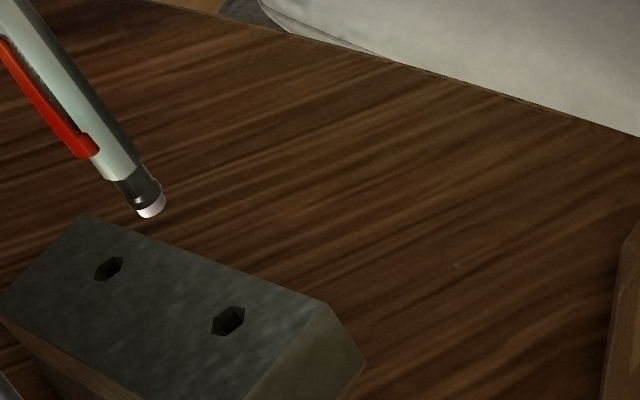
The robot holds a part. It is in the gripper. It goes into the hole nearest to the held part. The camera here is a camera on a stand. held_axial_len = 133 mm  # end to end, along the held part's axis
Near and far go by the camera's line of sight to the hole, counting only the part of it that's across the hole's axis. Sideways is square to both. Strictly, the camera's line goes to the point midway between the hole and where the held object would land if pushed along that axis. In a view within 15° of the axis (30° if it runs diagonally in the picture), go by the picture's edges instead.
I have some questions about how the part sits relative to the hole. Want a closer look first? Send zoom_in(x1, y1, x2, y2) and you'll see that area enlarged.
zoom_in(0, 60, 340, 400)
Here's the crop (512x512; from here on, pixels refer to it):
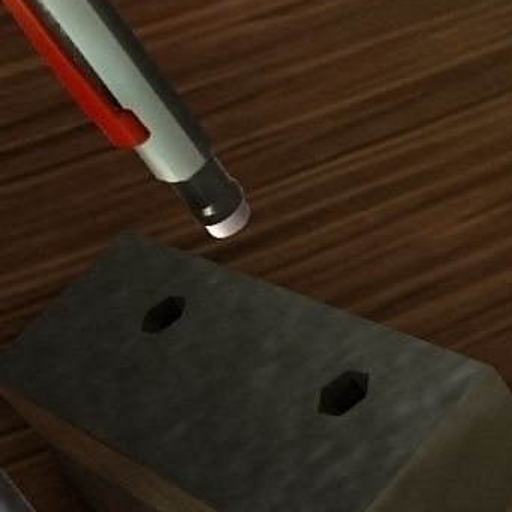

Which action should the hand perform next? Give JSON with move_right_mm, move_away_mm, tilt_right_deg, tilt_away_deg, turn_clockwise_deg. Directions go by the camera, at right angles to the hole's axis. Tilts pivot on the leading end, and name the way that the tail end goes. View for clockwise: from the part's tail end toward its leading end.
{"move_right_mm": -2.2, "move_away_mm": 2.0, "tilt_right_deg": -1, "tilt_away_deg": 0, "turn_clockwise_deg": 0}
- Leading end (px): (232, 223)
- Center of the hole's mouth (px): (343, 392)
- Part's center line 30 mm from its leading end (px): (110, 60)
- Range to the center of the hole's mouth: 25.6 cm
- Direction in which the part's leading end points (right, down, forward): [0.44, 0.70, 0.56]
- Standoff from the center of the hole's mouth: 36.2 mm
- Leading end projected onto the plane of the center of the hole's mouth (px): (359, 390)
